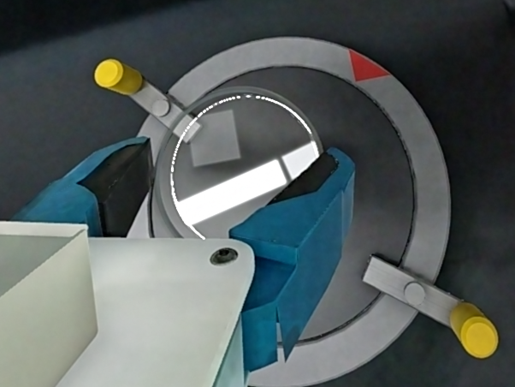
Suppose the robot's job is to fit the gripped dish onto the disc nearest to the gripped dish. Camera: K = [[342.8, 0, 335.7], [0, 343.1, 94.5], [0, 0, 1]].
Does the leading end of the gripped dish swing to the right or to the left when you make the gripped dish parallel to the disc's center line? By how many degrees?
left, 1.5°
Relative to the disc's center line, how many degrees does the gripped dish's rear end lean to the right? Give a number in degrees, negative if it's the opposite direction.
-1.5
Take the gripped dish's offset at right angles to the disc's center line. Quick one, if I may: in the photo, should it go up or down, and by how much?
Down, 13 mm
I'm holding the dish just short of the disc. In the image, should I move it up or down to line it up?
down
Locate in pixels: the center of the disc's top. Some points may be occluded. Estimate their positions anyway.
[280, 192]
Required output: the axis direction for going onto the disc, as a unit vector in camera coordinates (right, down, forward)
[0.05, 0.23, 0.97]
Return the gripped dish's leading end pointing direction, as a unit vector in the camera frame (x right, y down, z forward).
[0.08, 0.14, 0.99]
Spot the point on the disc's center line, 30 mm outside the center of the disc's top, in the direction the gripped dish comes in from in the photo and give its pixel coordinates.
[268, 194]
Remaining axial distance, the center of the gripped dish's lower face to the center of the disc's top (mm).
Hard to tell from nearly end-on: roughly 9 to 33 mm. A look from the side would settle it.
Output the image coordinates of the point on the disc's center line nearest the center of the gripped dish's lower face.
[269, 194]
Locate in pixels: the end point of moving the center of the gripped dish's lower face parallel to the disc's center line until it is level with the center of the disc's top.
[257, 172]
